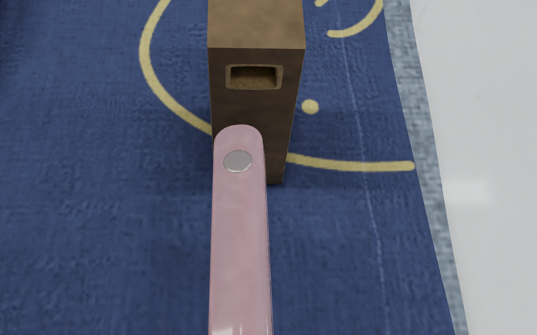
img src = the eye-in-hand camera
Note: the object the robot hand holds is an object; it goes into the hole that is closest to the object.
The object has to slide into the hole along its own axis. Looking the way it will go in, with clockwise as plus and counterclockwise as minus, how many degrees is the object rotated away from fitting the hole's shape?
-8.1°
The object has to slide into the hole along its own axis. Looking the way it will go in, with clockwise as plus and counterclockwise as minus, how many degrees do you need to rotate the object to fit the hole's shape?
+8.1°
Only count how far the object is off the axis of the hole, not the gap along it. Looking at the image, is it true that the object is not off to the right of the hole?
Yes
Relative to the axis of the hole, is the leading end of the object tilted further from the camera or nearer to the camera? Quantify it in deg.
Further, 8.0 degrees
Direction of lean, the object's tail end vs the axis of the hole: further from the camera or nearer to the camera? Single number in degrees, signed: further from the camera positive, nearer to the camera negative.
-8.0
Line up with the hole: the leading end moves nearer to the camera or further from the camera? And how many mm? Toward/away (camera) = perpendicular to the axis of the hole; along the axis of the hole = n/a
Further, 0.5 mm
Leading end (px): (239, 133)
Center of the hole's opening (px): (254, 77)
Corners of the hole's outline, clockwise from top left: (230, 65), (278, 66), (276, 88), (230, 87)
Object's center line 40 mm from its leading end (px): (241, 286)
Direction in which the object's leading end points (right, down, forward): [-0.04, -0.79, 0.61]
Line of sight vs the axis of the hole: 50.9 degrees
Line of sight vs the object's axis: 48.7 degrees
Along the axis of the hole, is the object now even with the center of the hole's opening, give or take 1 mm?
No
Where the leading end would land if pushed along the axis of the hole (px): (238, 76)
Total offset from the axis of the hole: 4.0 mm
